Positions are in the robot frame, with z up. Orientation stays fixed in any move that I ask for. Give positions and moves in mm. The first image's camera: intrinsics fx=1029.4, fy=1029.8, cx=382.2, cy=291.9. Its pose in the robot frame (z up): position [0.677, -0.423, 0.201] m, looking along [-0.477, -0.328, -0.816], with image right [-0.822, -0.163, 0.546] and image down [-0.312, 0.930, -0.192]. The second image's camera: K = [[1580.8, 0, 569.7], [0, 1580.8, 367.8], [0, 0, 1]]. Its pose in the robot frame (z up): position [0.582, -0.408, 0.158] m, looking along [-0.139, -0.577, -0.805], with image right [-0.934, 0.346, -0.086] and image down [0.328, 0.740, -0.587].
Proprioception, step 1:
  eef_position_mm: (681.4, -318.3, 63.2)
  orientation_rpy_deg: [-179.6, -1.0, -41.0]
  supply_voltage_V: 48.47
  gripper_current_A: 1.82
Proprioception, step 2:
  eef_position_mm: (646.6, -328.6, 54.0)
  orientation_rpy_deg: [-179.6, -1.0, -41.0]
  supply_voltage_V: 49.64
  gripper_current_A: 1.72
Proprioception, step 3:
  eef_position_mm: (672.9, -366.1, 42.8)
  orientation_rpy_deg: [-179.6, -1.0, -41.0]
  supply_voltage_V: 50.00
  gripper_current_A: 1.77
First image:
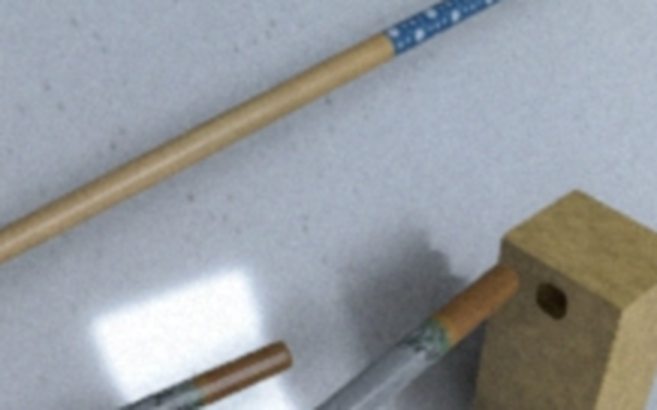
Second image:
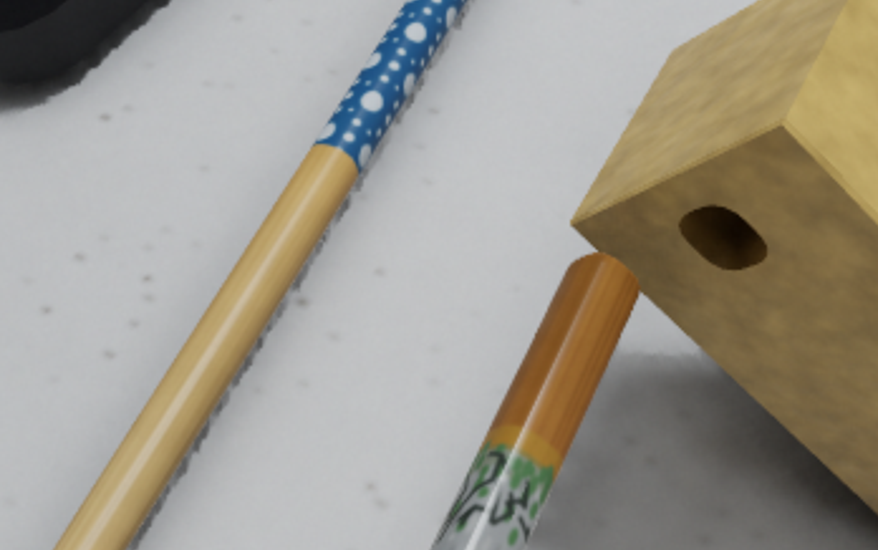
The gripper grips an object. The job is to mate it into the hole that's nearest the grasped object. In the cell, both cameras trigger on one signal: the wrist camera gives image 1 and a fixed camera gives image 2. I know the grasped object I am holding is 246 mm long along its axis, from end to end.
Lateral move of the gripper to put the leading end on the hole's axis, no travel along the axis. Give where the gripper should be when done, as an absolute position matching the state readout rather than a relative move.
(666.5, -359.6, 44.4)
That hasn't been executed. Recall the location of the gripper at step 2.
(646.6, -328.6, 54.0)
